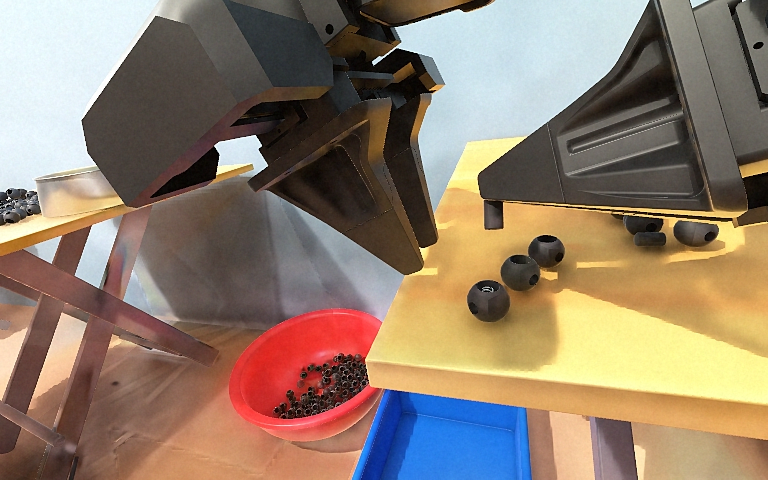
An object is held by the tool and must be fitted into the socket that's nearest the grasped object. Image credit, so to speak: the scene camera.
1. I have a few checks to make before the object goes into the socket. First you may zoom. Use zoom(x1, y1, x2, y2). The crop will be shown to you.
zoom(430, 190, 560, 320)
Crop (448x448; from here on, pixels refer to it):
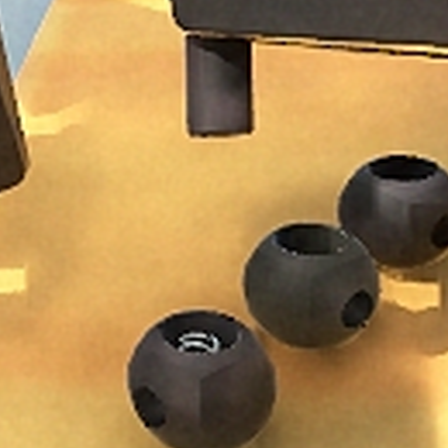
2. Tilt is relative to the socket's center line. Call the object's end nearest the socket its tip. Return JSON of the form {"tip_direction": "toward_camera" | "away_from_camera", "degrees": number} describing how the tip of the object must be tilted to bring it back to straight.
{"tip_direction": "away_from_camera", "degrees": 24.9}
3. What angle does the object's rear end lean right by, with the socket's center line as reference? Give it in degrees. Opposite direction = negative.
-0.8
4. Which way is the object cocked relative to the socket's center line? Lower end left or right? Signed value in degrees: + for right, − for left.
0.8
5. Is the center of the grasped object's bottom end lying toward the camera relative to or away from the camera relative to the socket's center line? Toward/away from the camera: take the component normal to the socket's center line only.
away
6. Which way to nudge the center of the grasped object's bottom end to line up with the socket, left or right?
left
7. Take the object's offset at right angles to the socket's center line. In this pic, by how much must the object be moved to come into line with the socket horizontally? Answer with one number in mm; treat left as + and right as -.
+3 mm
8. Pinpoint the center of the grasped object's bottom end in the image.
(220, 135)
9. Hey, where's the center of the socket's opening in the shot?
(200, 331)
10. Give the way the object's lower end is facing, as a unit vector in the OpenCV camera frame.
[0.02, 1.00, -0.03]
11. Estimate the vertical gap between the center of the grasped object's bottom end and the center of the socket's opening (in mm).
22 mm
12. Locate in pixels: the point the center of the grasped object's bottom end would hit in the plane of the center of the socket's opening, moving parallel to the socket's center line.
(222, 298)
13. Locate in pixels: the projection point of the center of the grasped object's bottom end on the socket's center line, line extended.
(196, 162)
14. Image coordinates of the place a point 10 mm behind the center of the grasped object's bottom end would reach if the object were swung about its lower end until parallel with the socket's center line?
(219, 56)
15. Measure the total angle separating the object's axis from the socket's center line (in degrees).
24.9°
